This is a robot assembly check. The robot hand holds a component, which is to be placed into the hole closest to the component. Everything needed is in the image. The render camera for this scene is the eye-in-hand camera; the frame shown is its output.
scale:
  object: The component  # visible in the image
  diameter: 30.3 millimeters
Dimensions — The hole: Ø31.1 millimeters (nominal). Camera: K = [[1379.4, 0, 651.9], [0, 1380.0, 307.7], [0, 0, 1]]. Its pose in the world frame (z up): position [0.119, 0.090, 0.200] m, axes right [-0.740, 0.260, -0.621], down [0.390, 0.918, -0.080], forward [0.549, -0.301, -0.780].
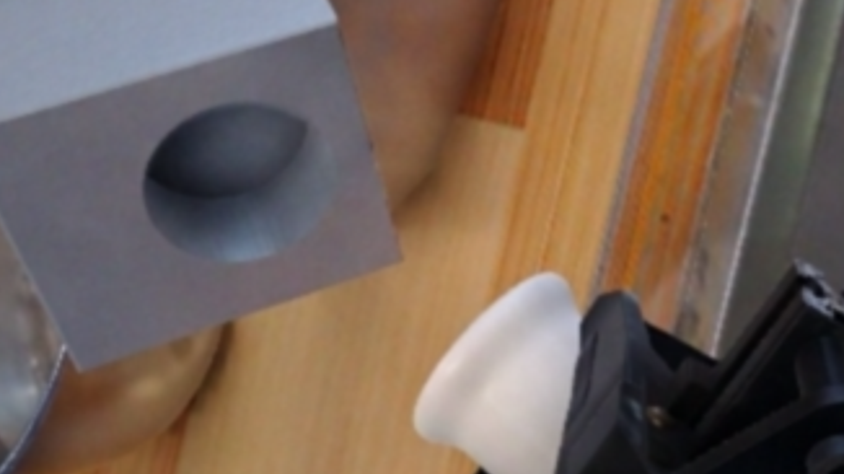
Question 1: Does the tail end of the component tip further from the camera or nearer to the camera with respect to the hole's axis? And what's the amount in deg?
Further, 28°

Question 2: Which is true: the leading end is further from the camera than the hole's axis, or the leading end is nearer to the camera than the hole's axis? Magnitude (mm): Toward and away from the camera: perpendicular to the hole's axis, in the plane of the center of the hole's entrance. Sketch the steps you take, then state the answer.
Leading end at (485, 349), hole at (242, 184)
Gap along the axis ≈ 53.2 mm
Pushed straight in, it lands at (384, 156)
Its miss has a component of 27.5 px further from the camera
Scale that way ≈ 4.97 px/mm
Offset = 27.5 / 4.97 = 5.5 mm
Final answer: Further, 5.5 mm

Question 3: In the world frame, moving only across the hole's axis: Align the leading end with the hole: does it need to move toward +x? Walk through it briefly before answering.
Move to the right ≈ -23.4 mm, along [-0.72, -0.19, -0.67]
Move further from the camera ≈ -5.5 mm, along [0.53, 0.47, -0.71]
x: -23.4 × -0.72 + -5.5 × 0.53 = 13.9 mm
Final answer: Yes

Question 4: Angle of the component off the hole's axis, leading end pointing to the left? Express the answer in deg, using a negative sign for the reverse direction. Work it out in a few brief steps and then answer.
Leading end at (485, 349)
10 mm back along its center line: (535, 394)
If it were straight, that would be at (508, 394)
The difference has a component of 26.9 px to the right
At about 7.12 px/mm, that's 26.9 / 7.12 = 3.8 mm
Its tail end leans asin(3.8 / 10) = 22° that way, so its leading end points to the left
Final answer: 22

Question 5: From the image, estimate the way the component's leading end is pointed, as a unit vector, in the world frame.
[0.41, -0.84, 0.36]

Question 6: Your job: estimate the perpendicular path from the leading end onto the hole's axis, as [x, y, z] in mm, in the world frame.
[14.0, 1.8, 19.5]

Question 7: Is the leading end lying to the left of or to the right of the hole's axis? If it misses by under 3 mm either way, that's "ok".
Right

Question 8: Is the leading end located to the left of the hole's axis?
No

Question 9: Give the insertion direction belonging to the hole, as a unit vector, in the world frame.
[0.44, -0.86, -0.24]
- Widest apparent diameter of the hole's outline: 194 px
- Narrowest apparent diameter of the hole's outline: 157 px
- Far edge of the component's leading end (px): (479, 392)
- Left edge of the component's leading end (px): (410, 425)
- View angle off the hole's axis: 34°
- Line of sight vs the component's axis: 75°
